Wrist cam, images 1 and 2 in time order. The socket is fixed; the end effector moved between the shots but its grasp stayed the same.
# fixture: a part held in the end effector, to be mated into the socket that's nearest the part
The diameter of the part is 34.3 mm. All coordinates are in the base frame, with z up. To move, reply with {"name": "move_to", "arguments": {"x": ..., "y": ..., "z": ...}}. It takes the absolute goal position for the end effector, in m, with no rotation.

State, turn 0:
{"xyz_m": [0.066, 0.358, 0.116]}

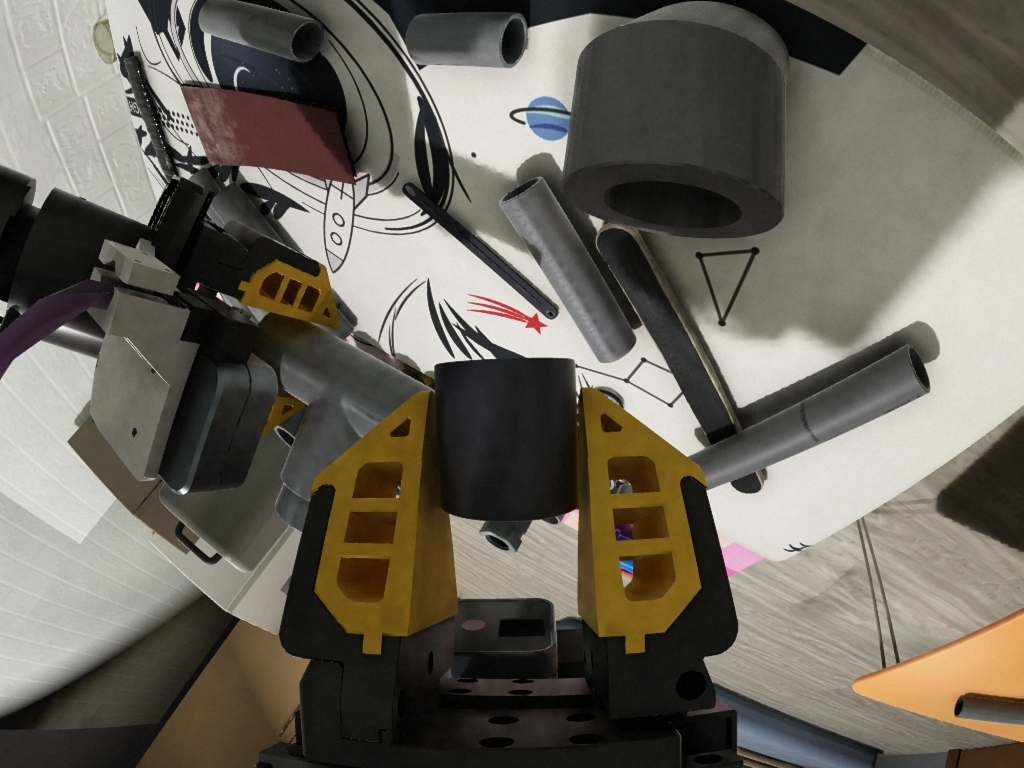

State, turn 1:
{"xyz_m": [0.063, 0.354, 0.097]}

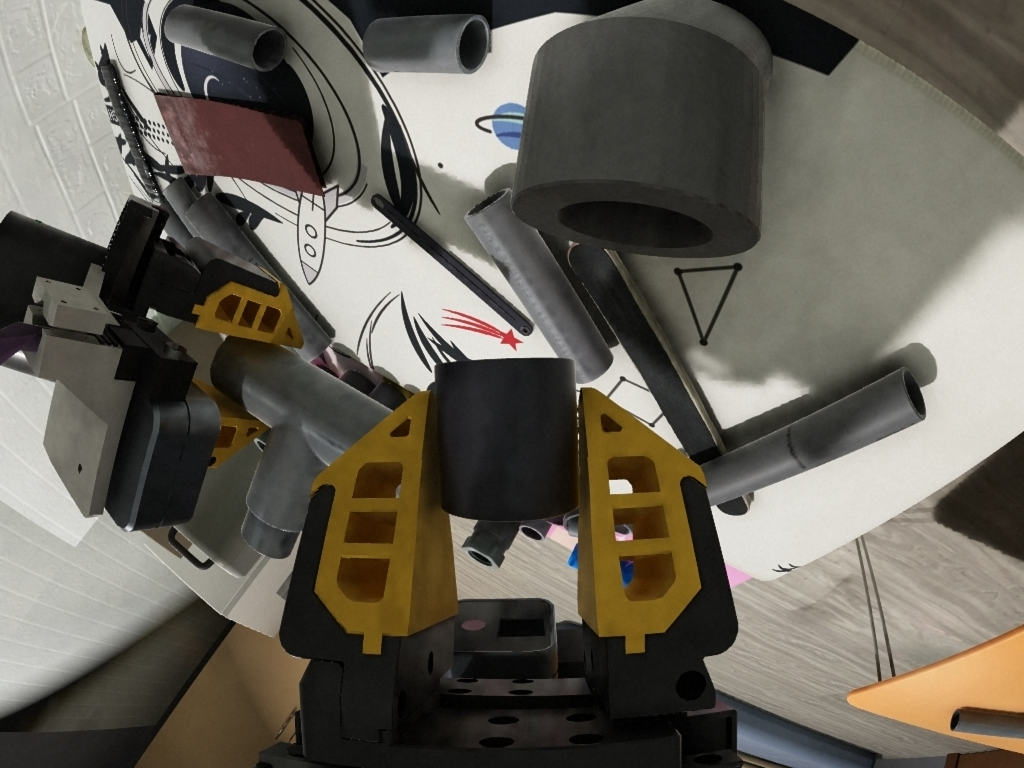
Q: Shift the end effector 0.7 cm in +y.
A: {"name": "move_to", "arguments": {"x": 0.063, "y": 0.361, "z": 0.097}}
